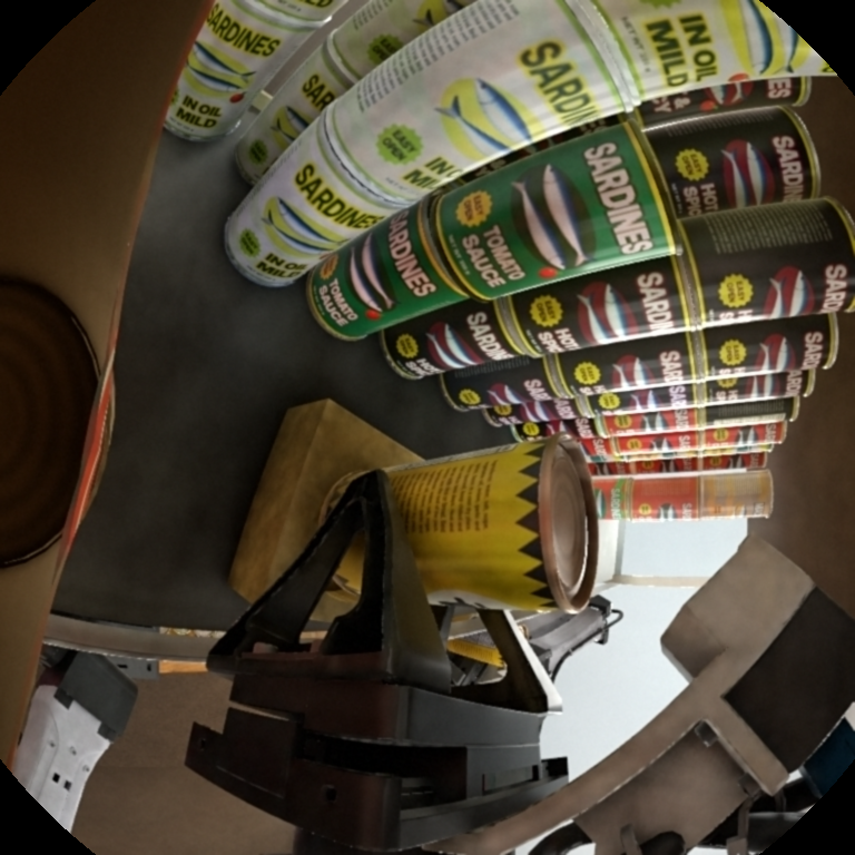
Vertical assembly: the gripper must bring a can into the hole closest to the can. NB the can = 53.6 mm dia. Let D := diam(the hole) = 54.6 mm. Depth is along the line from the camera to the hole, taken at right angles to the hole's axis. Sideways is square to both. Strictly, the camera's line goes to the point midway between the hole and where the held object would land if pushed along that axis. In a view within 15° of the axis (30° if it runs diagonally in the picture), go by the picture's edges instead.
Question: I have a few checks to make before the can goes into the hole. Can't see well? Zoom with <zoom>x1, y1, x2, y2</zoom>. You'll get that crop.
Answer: <zoom>250, 320, 670, 740</zoom>
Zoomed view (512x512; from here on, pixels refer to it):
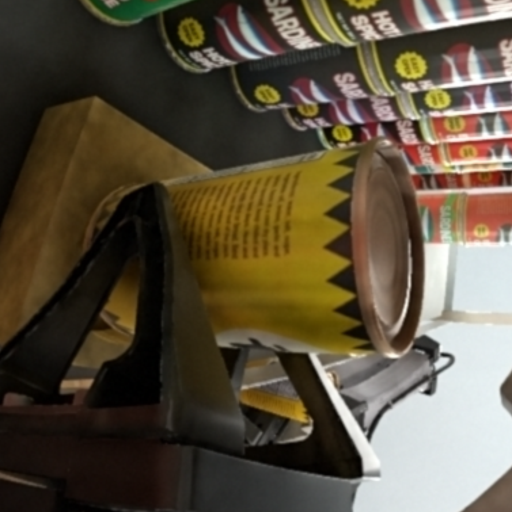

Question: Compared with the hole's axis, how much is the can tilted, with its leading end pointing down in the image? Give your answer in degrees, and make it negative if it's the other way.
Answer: 8

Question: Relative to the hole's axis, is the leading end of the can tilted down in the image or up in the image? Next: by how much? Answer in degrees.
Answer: 8° down

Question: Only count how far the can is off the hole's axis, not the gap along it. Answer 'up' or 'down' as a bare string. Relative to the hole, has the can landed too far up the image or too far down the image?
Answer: up

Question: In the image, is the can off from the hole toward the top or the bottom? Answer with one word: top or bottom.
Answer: top

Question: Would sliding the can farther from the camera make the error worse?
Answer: No

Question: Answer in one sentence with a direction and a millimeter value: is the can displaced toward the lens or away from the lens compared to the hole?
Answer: It is displaced 4.0 mm toward the lens.
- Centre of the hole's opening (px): [133, 272]
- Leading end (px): [145, 260]
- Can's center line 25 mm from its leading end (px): [200, 259]
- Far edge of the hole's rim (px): [184, 282]
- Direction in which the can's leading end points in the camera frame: [-0.79, 0.20, 0.58]
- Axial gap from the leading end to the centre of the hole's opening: 9.3 mm
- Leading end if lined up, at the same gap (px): [150, 276]
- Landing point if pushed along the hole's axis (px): [128, 257]
